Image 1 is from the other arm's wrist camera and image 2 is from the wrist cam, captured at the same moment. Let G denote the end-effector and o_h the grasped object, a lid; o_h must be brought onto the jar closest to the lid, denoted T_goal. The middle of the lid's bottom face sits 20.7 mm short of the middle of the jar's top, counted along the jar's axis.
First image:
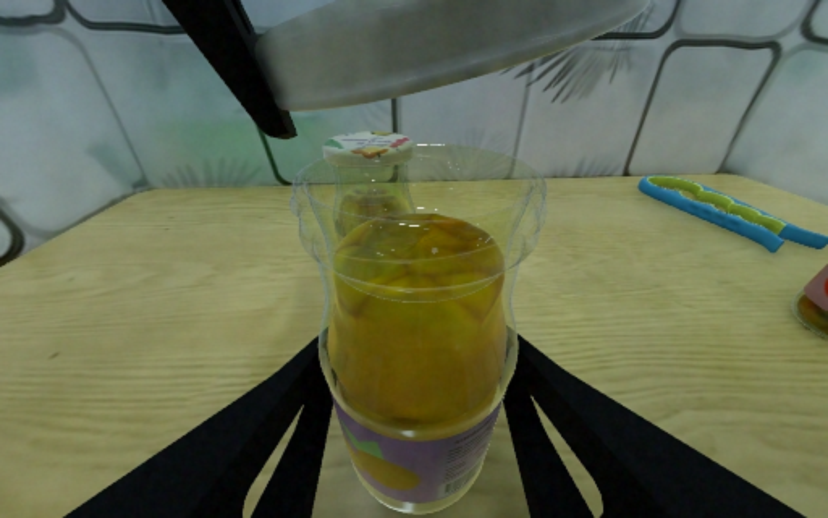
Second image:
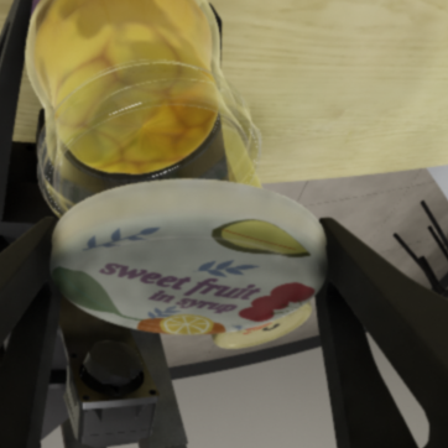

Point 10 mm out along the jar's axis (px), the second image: (164, 216)
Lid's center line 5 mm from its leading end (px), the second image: (188, 277)
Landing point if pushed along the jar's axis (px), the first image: (434, 168)
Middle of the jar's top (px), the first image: (418, 168)
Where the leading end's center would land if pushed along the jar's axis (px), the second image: (168, 184)
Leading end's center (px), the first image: (439, 53)

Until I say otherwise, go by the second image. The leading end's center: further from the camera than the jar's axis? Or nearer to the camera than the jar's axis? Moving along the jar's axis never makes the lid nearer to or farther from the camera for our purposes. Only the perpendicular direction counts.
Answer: Further

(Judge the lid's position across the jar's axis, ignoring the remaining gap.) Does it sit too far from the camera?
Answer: Yes.
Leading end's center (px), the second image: (188, 257)

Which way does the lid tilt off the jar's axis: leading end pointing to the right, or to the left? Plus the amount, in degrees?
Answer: 14° right

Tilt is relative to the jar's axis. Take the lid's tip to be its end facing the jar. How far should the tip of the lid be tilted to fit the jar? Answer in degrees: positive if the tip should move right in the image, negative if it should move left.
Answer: -14°
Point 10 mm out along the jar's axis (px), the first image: (419, 118)
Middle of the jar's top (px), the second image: (155, 183)

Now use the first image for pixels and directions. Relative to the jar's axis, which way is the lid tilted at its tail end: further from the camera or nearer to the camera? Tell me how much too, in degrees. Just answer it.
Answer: 6° nearer

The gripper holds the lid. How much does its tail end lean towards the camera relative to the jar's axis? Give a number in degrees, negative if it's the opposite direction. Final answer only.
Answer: 6
